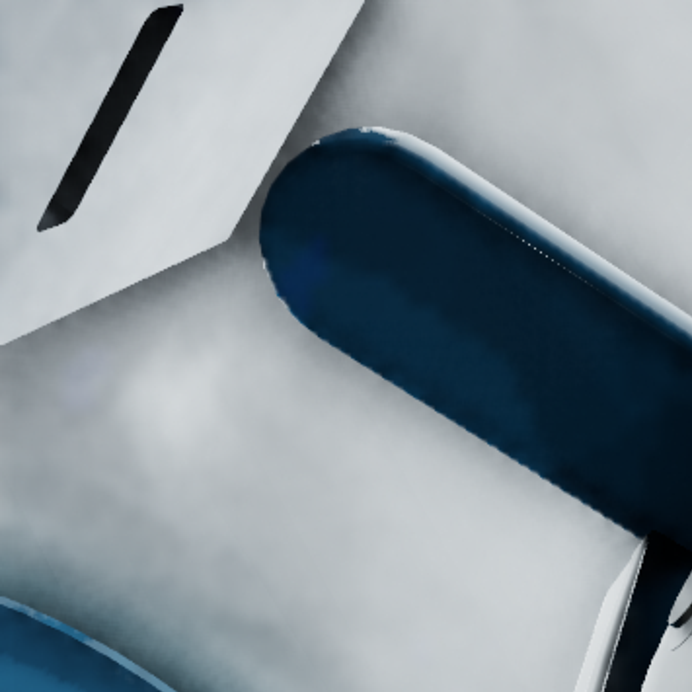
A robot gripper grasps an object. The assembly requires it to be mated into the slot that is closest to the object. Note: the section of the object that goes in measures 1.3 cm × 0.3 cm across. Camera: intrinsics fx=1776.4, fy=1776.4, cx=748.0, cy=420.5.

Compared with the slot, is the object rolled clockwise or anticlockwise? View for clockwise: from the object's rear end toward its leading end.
Anticlockwise
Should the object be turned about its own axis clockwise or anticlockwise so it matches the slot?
Clockwise
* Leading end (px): [276, 180]
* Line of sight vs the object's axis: 81°
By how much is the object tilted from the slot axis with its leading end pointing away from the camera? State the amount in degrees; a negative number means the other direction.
-5
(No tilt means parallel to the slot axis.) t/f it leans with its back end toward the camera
false
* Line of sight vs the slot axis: 71°
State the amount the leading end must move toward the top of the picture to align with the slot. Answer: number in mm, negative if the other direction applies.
-2.4
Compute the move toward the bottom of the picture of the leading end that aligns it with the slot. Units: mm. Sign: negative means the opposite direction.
2.4
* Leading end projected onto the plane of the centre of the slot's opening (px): [173, 108]
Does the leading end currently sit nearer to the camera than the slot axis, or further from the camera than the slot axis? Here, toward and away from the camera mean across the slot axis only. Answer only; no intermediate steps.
Further
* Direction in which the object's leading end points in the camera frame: [-0.83, -0.54, -0.13]
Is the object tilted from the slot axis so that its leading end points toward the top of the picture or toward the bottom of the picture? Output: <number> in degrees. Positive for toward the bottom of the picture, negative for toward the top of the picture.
2
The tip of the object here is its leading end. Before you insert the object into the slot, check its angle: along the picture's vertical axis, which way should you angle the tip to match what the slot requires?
Up
